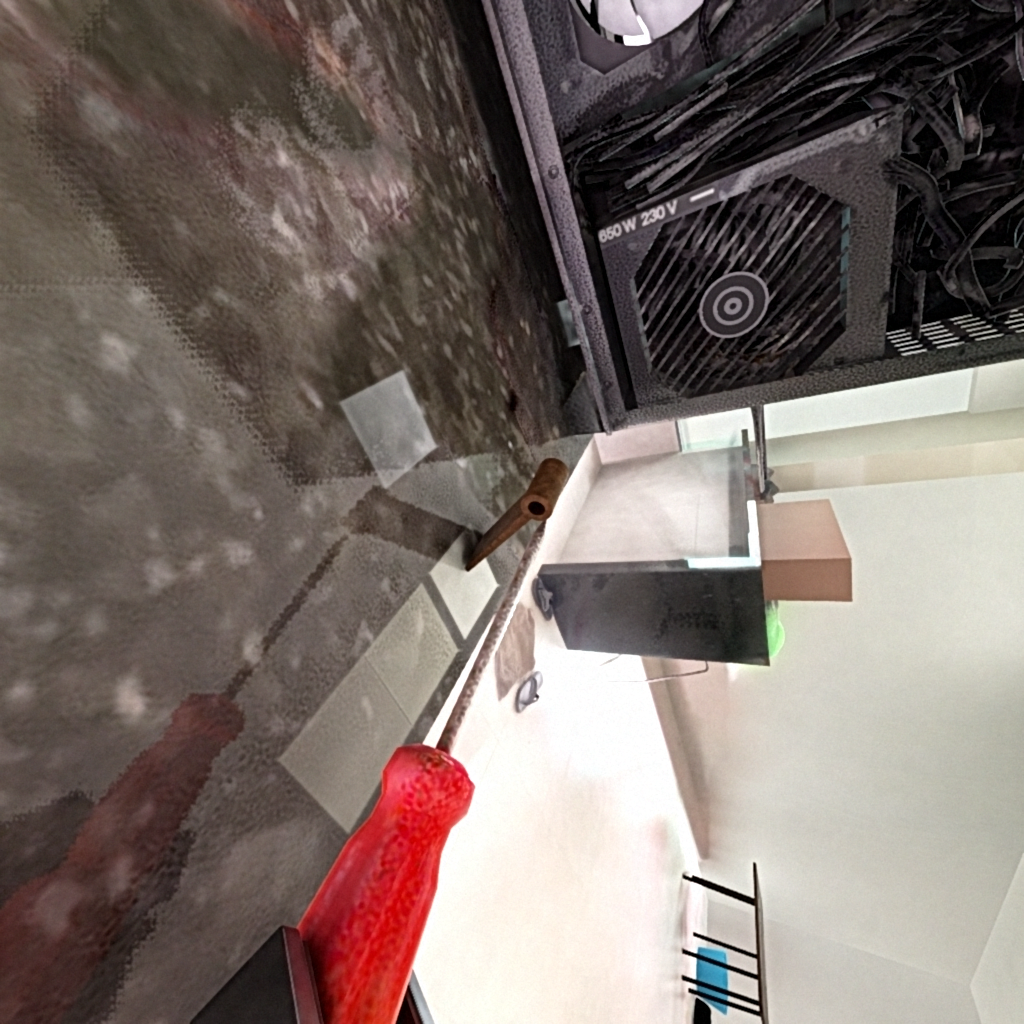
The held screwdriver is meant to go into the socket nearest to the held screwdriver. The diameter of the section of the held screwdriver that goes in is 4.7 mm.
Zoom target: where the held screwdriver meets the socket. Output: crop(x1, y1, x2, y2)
crop(490, 480, 610, 600)
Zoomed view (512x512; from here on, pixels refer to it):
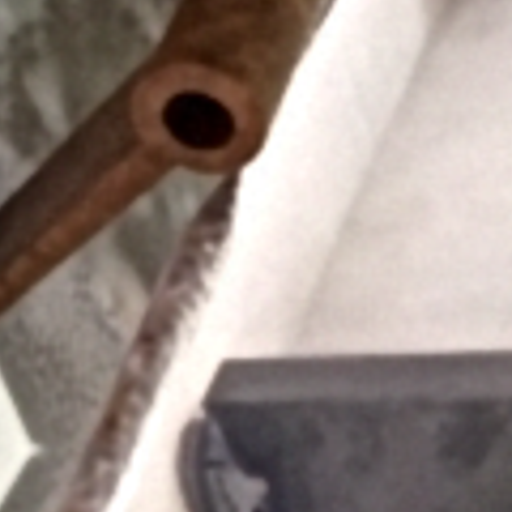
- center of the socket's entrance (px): [198, 121]
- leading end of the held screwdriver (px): [237, 171]
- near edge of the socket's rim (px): [209, 95]
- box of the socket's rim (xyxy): [161, 91, 234, 150]
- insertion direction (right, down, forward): [0.33, -0.64, 0.69]
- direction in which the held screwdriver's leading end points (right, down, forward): [0.36, -0.68, 0.64]
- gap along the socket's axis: 4 mm
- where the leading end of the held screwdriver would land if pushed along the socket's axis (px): [250, 140]
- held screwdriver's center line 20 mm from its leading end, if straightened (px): [171, 325]
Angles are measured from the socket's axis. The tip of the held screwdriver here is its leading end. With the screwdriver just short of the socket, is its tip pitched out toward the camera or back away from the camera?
Out toward the camera
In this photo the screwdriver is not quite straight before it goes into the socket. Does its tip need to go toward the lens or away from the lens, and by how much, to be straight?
Away from the lens, 4°
